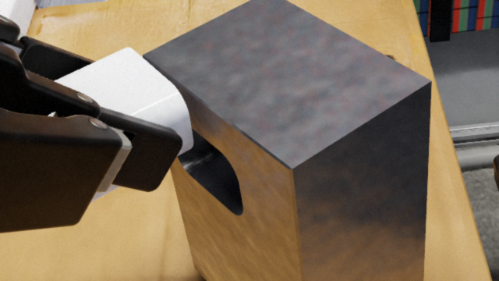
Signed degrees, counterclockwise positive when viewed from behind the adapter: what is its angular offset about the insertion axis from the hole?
-3
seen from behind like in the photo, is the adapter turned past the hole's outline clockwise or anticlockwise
clockwise
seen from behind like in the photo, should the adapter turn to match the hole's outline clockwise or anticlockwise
anticlockwise
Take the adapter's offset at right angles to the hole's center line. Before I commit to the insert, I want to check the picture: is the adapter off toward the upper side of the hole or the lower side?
It's off toward the upper side in the picture.
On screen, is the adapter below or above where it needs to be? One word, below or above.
above
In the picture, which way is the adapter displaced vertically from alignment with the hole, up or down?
Up
